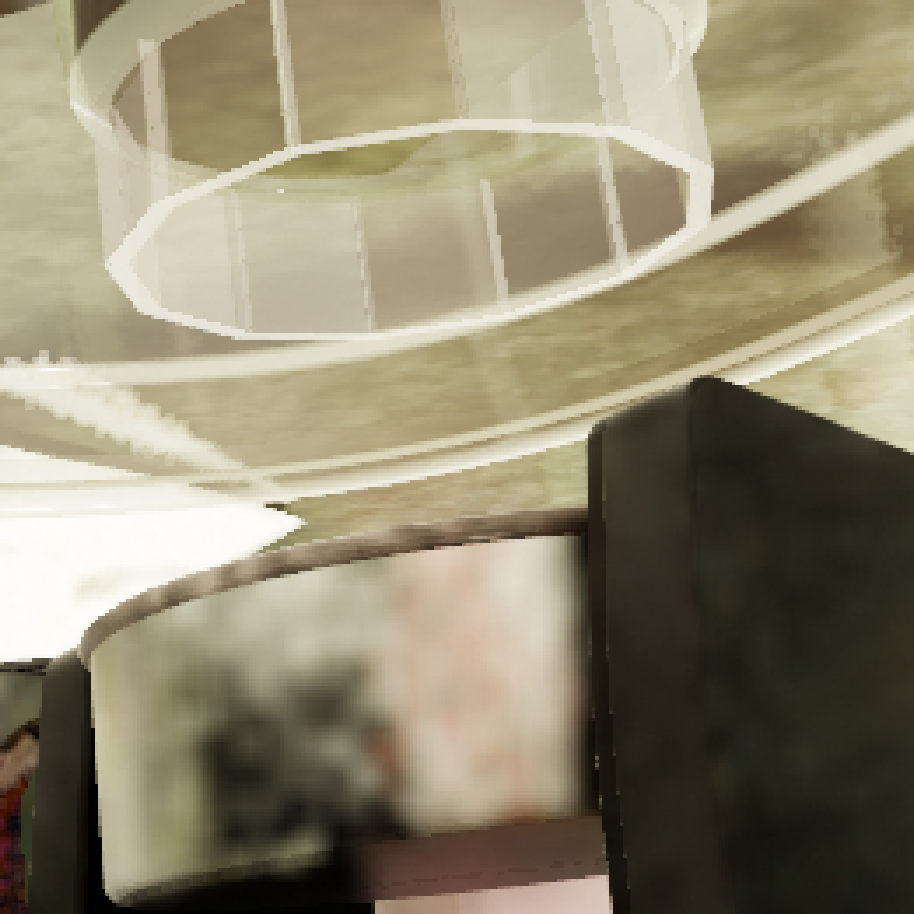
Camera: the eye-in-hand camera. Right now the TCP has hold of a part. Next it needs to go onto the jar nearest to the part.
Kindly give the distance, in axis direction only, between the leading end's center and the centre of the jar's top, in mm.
22.7 mm
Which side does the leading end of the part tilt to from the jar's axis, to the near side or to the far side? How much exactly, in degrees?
Far side, 1°
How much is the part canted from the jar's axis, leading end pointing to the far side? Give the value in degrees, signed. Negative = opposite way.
1
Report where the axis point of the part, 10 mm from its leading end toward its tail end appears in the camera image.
(497, 785)
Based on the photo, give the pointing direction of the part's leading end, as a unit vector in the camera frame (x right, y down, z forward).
[-0.10, -0.92, 0.38]
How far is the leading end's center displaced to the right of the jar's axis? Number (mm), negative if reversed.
0.5
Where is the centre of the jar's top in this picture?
(413, 244)
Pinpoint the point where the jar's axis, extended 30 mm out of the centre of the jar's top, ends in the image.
(483, 740)
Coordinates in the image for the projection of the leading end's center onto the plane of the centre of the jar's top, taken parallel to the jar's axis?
(420, 232)
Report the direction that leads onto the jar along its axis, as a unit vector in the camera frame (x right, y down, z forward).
[-0.11, -0.92, 0.37]
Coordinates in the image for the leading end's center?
(473, 604)
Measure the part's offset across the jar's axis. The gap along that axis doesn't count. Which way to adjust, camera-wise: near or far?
Far.
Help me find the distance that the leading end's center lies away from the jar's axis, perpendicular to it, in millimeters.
2.1 mm
